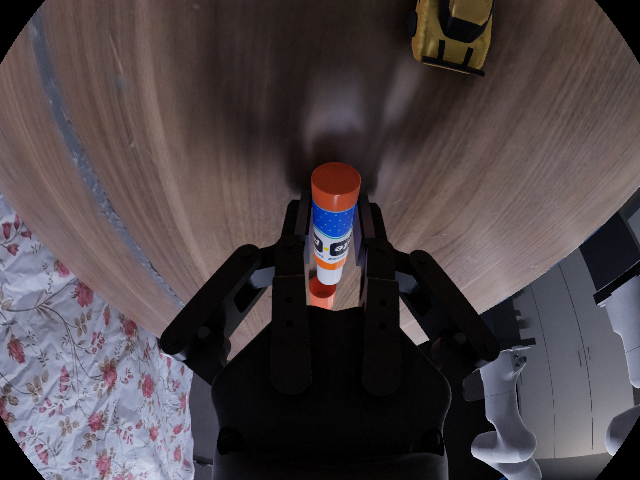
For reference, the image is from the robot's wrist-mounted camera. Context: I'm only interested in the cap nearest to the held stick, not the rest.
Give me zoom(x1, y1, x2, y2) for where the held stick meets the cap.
zoom(270, 220, 390, 340)
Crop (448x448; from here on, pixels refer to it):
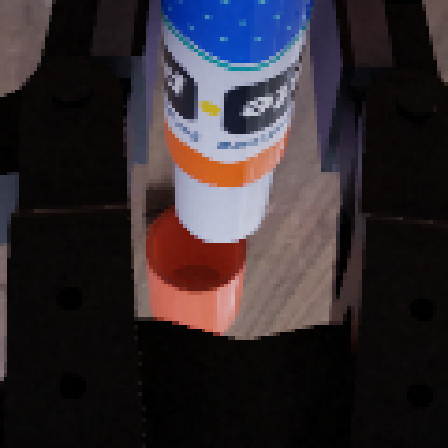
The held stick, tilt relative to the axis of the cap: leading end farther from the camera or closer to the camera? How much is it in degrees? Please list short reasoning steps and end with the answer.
Leading end at [221, 201]
50 mm back along its center line: [230, 83]
If it were straight, that would be at [230, 70]
The difference has a component of 12.6 px closer to the camera
At about 4.51 px/mm, that's 12.6 / 4.51 = 2.8 mm
Its back end leans asin(2.8 / 50) = 3° that way, so its leading end points farther from the camera
Answer: farther, 3 deg
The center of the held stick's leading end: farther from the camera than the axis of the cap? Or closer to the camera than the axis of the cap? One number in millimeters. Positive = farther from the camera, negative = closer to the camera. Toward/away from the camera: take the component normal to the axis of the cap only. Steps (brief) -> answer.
Leading end at [221, 201], cap at [196, 245]
Gap along the axis ≈ 19.4 mm
Pushed straight in, it lands at [218, 238]
Its miss has a component of 8.2 px farther from the camera
Scale that way ≈ 3.7 px/mm
Offset = 8.2 / 3.7 = 2.2 mm
Answer: +2.2
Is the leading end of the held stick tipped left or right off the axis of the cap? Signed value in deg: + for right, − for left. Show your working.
Leading end at [221, 201]
50 mm back along its center line: [230, 83]
If it were straight, that would be at [230, 70]
The difference has a component of 0.1 px left
At about 5.56 px/mm, that's 0.1 / 5.56 = 0.0 mm
Its back end leans asin(0.0 / 50) = 0° that way
Answer: 0
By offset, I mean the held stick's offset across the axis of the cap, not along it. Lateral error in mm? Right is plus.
5.2 mm
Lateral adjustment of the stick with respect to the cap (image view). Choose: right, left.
Left
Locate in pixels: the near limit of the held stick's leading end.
[219, 243]
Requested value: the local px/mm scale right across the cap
4.1
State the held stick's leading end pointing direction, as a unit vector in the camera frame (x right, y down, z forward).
[0.00, 0.54, 0.84]
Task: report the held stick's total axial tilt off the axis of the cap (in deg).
3 deg
